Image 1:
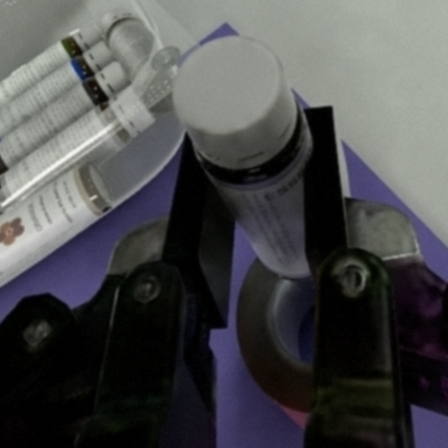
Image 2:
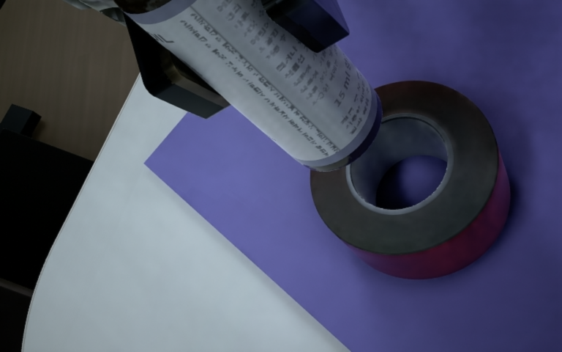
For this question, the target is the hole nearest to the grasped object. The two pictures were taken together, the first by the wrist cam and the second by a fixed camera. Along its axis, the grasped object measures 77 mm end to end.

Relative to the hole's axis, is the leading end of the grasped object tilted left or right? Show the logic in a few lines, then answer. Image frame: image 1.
Leading end at (297, 236)
50 mm back along its center line: (257, 149)
If it were straight, that would be at (226, 129)
The difference has a component of 29.5 px right
At about 4.39 px/mm, that's 29.5 / 4.39 = 6.7 mm
Its tail end leans asin(6.7 / 50) = 8° that way, so its leading end points left
=> Left
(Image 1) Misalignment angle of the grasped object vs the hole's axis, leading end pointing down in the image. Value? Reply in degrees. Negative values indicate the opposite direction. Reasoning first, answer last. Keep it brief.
Leading end at (297, 236)
50 mm back along its center line: (257, 149)
If it were straight, that would be at (226, 129)
The difference has a component of 24.6 px down in the image
At about 3.86 px/mm, that's 24.6 / 3.86 = 6.4 mm
Its tail end leans asin(6.4 / 50) = 7° that way, so its leading end points up in the image
=> -7
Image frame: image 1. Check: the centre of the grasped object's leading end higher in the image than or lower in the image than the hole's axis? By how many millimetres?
Higher, 4.6 mm
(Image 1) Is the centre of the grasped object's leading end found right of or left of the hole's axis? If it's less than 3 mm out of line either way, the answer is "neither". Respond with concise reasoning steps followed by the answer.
Leading end at (297, 236), hole at (315, 310)
Gap along the axis ≈ 35.0 mm
Pushed straight in, it lands at (334, 290)
Its miss has a component of 21.6 px right
Scale that way ≈ 3.24 px/mm
Offset = 21.6 / 3.24 = 6.7 mm
=> Right
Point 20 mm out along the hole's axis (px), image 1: (293, 281)
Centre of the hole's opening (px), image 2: (397, 162)
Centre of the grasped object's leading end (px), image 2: (337, 127)
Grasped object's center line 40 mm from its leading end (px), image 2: (234, 22)
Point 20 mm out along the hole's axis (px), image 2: (376, 128)
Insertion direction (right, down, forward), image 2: [0.39, 0.39, 0.83]
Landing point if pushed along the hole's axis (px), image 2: (380, 186)
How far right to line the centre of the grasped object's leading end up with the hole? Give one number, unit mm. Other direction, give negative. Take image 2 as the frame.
+5.1
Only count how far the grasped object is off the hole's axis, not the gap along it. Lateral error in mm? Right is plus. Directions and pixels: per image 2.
-5.1 mm
